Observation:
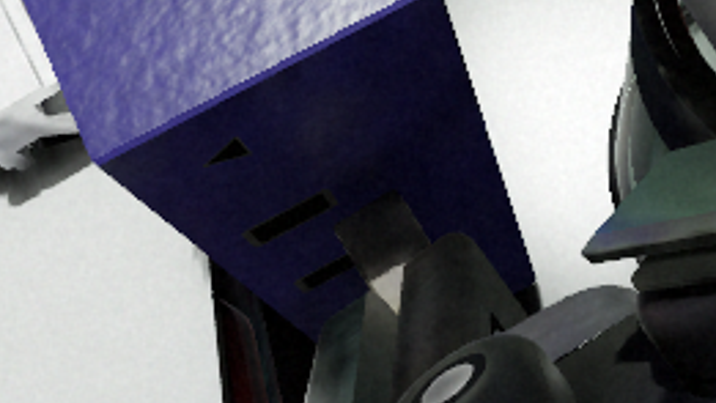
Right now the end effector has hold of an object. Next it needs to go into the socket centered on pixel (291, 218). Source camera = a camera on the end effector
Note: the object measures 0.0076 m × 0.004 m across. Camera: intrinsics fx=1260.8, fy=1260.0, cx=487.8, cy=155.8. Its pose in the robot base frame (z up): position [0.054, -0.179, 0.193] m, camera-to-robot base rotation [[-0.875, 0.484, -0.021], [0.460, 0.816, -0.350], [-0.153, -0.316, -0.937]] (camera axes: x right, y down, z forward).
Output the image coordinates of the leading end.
(365, 208)

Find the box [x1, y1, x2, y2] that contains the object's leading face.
[330, 185, 399, 231]

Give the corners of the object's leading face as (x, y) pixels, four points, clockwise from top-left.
(330, 226), (393, 185), (399, 192), (337, 231)

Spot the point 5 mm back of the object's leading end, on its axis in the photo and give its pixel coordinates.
(390, 249)

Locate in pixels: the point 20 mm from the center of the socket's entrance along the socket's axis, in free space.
(374, 389)

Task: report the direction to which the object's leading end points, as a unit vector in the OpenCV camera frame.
[-0.53, -0.82, 0.20]

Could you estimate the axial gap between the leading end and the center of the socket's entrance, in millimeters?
3.2

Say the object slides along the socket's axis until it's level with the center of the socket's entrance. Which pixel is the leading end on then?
(352, 182)

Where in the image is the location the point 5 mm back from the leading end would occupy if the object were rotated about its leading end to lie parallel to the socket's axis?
(386, 250)

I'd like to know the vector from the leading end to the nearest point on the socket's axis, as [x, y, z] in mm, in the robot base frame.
[7.3, 0.0, -0.5]

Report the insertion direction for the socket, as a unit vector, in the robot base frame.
[0.00, -1.00, 0.00]

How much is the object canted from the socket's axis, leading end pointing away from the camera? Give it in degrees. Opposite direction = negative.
-8.2

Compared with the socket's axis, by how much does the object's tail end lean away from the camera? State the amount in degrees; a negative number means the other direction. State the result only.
8.2

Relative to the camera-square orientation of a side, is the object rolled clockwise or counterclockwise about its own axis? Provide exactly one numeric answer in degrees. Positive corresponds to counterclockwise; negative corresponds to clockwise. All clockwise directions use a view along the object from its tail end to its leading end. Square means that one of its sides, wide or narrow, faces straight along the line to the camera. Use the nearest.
3.8

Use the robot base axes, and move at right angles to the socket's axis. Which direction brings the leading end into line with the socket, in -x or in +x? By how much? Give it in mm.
7.3 mm +x

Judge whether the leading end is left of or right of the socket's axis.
Right

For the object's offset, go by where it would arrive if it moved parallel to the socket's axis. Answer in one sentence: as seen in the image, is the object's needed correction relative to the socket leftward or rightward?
Its needed correction is leftward.

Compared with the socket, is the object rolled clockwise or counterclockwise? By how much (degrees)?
2.3° counterclockwise

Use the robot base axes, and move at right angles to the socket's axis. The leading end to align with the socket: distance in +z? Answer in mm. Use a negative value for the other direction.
-0.5

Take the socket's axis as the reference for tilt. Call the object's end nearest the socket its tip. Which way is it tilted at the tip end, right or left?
left

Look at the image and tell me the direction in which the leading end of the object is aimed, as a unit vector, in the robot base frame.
[0.06, -0.99, 0.15]
